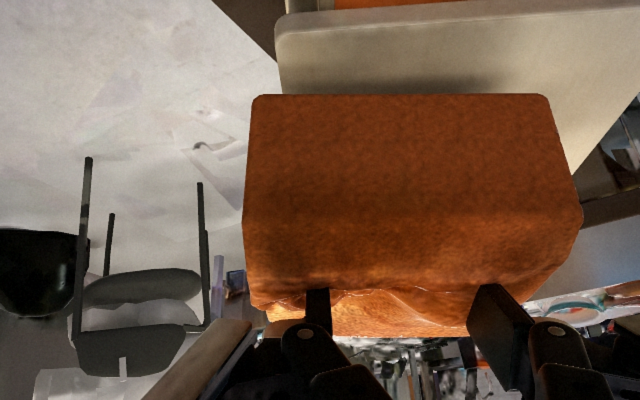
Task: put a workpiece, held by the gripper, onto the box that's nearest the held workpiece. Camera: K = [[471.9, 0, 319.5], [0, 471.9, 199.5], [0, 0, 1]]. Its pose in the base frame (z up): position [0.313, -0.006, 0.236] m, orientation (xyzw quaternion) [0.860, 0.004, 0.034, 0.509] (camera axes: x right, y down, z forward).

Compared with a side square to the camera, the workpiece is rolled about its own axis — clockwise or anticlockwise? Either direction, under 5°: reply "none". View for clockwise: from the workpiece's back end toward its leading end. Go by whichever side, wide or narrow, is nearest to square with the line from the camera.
Clockwise
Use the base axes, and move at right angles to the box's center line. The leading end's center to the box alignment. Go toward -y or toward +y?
-y
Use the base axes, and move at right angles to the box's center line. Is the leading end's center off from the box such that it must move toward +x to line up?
Yes
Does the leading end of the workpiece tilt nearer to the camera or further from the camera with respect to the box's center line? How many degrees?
1.4° further
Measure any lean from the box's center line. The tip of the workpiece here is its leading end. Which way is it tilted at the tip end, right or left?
right
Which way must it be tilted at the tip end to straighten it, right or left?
left
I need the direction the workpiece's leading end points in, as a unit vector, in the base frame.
[0.04, -0.01, -1.00]
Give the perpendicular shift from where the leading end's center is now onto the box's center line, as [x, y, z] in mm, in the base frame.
[35.6, -6.4, 0.0]
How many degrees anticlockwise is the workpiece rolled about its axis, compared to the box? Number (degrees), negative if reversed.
-3.4
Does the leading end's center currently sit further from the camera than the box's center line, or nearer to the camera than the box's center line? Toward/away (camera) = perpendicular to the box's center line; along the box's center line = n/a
Nearer
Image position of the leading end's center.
[380, 174]
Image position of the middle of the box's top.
[448, 149]
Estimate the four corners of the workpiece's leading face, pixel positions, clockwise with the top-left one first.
[254, 89], [544, 89], [458, 228], [274, 229]
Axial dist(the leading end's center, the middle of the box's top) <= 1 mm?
No
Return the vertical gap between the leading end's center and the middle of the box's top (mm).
17.4
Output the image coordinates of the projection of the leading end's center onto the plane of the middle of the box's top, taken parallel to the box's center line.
[375, 142]
